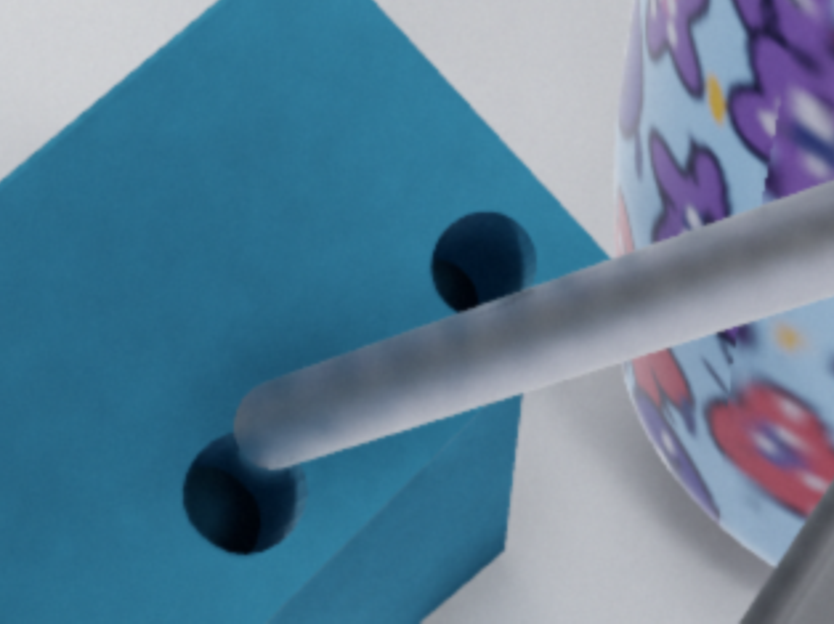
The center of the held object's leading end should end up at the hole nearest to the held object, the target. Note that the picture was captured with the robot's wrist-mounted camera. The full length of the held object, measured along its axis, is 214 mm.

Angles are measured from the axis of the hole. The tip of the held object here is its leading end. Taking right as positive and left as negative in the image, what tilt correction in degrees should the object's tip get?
13°

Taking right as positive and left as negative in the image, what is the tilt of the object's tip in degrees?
-13°

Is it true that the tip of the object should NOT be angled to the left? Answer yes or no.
yes

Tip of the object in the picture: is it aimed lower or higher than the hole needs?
lower

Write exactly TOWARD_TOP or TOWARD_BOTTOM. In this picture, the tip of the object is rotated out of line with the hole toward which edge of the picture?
TOWARD_BOTTOM

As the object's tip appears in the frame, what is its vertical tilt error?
Tip tilted down

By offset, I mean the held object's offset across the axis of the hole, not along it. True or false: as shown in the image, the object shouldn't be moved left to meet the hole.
True

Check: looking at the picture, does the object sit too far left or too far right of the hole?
Too far left

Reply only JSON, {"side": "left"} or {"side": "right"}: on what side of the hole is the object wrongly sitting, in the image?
{"side": "left"}

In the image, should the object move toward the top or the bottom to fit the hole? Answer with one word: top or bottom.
bottom

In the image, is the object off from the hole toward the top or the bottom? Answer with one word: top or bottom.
top

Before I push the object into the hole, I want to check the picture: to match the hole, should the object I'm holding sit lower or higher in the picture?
lower
